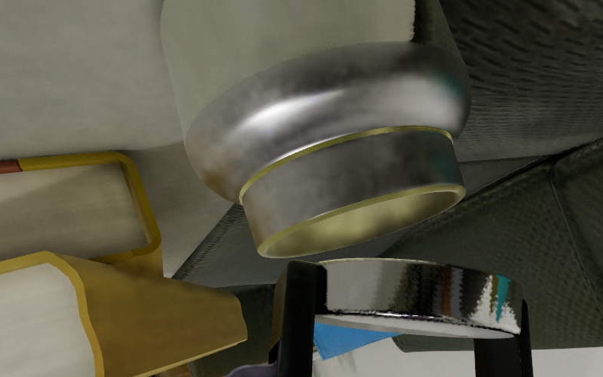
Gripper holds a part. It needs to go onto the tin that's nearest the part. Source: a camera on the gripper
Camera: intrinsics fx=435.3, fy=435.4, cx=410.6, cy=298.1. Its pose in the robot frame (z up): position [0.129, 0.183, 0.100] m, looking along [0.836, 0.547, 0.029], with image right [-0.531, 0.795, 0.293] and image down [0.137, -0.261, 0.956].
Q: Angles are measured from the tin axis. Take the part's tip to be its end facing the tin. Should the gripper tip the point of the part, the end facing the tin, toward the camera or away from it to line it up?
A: Toward the camera

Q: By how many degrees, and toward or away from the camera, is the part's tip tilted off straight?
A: 9.5 degrees, away from the camera.

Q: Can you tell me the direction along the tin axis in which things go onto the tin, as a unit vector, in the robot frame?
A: [0.00, 0.00, -1.00]

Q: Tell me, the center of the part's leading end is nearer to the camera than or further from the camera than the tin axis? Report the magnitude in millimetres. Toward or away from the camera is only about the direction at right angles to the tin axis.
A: Further, 4.0 mm

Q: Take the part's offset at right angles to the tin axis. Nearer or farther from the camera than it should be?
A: farther

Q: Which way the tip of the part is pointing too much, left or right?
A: It points too much to the right.

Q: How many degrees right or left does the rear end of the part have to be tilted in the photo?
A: 21.9° right.

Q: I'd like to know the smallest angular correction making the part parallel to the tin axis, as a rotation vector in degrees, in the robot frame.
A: [-23, -4, 0]

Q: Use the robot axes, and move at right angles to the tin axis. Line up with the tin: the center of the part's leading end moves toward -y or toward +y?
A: -y

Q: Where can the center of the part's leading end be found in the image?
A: [413, 283]

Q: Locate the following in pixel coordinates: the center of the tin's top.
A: [365, 227]

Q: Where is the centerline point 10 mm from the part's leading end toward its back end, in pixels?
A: [410, 316]

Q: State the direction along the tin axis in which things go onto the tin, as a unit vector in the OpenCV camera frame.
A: [-0.29, -0.96, -0.03]

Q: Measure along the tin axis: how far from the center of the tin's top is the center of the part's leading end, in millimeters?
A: 19.4 mm

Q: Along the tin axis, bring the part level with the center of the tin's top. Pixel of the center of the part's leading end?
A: [394, 221]

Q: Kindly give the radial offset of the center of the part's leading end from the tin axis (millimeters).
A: 9.6 mm
